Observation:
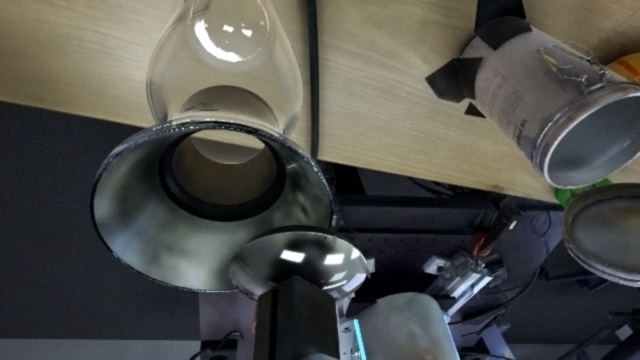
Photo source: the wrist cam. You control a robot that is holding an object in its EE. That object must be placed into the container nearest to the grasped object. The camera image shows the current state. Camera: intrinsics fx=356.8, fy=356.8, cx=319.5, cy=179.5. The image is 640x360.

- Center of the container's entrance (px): (219,224)
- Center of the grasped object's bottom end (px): (298,258)
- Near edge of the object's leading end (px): (301,221)
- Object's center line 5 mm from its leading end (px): (298,269)
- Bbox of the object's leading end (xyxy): [240, 221, 356, 288]
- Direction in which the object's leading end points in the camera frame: [-0.04, -0.68, 0.73]
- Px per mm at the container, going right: 2.9
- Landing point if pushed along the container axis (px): (297,248)
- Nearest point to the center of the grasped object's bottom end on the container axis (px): (218,235)
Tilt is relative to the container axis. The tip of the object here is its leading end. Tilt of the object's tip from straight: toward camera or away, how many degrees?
Toward, 4.8°
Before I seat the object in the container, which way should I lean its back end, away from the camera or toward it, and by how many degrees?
Toward the camera, by 4.8 degrees.
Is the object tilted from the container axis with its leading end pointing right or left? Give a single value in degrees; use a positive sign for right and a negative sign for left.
6.5
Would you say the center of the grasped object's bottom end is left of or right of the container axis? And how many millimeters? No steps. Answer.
Right, 28 mm
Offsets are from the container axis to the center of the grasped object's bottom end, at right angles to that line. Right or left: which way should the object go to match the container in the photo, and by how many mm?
Left, 28 mm
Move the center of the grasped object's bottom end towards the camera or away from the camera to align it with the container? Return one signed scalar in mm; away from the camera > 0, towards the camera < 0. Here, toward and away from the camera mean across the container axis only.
-16
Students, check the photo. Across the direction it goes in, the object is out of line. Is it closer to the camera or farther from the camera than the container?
Farther
